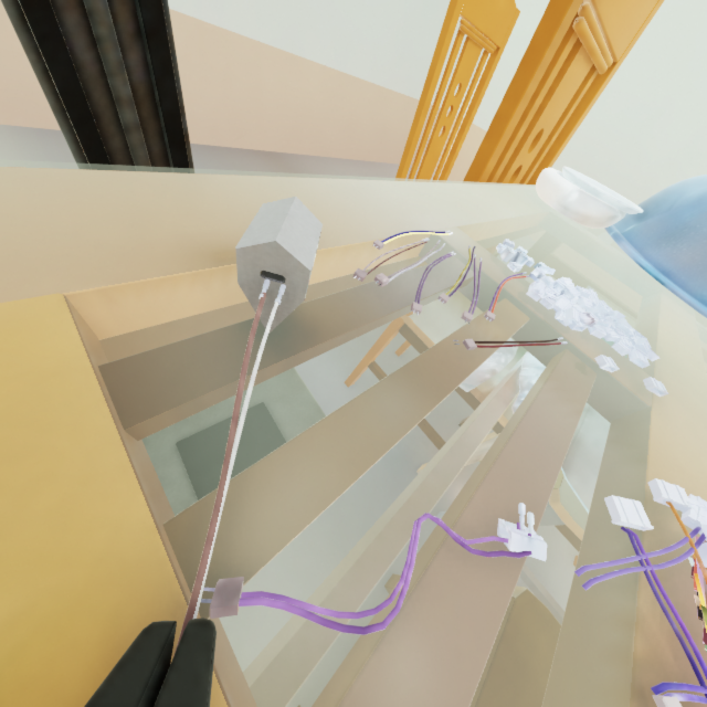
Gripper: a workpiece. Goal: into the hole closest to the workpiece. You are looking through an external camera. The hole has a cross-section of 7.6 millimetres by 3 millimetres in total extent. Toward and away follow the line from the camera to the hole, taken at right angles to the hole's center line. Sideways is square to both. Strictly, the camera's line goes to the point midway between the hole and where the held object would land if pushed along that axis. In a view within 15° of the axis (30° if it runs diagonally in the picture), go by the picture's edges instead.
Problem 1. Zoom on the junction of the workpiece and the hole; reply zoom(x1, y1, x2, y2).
zoom(220, 240, 340, 360)
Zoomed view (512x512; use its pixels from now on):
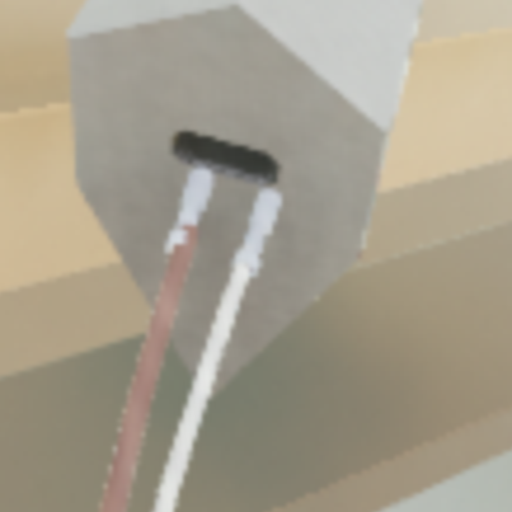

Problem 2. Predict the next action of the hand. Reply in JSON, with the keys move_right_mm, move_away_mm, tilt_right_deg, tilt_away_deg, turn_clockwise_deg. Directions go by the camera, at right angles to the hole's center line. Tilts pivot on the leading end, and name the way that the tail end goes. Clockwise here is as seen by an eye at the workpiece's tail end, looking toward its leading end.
{"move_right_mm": -1.3, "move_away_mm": 0.9, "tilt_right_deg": -3, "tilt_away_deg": -6, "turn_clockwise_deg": -1}
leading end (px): [237, 182]
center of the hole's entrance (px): [225, 159]
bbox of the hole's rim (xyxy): [171, 131, 278, 185]
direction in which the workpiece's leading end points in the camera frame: [0.04, -0.85, 0.52]
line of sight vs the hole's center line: 40°
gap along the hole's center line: 2.8 mm
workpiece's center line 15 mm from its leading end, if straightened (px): [181, 331]
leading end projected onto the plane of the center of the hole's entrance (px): [247, 158]
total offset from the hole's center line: 1.6 mm
